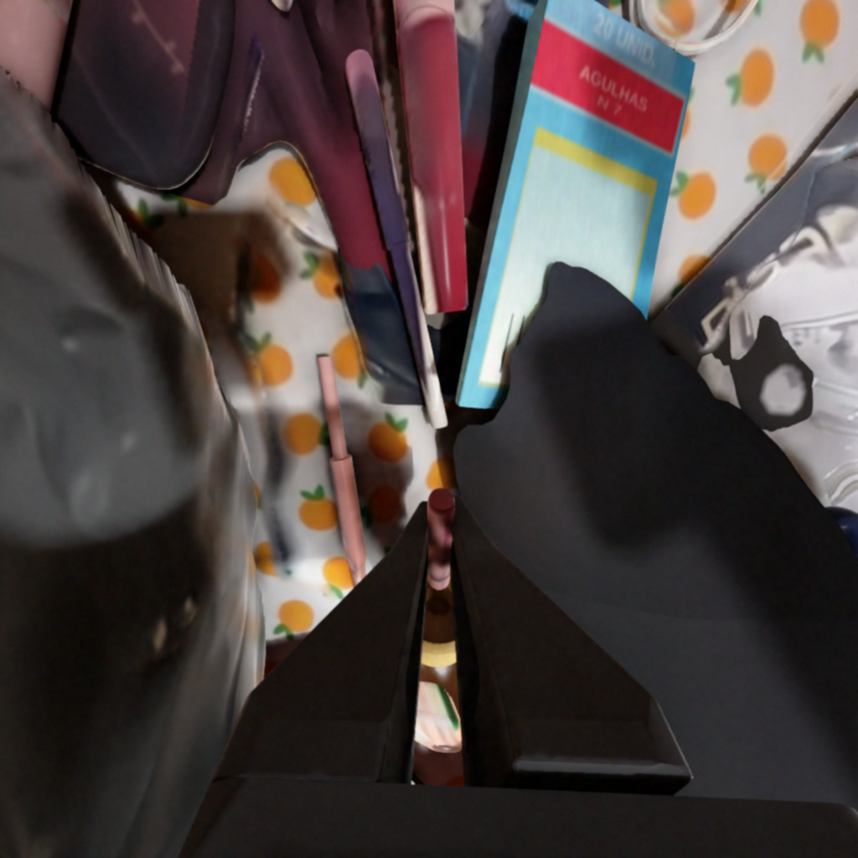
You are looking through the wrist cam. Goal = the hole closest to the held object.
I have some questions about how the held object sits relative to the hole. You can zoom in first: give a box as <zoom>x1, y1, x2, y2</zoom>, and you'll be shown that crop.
<zoom>380, 510, 520, 650</zoom>
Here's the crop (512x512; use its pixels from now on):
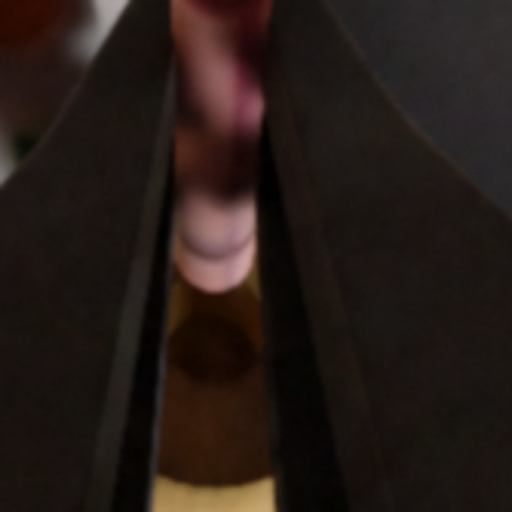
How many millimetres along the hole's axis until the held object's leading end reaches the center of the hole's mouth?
6.5 mm
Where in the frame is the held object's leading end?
(212, 246)
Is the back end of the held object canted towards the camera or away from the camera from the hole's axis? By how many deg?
Towards, 1 degree
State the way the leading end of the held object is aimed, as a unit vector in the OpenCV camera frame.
[0.00, 0.79, 0.61]
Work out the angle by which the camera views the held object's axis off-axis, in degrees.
27 degrees
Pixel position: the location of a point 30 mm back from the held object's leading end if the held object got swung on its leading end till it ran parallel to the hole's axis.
(224, 64)
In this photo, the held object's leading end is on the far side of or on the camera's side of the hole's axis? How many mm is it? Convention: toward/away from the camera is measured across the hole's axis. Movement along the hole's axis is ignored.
Far side, 4.6 mm
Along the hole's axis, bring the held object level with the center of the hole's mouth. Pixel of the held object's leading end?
(210, 278)
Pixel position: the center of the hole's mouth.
(212, 323)
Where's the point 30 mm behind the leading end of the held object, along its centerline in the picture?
(220, 72)
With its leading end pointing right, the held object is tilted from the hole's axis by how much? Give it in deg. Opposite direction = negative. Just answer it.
0
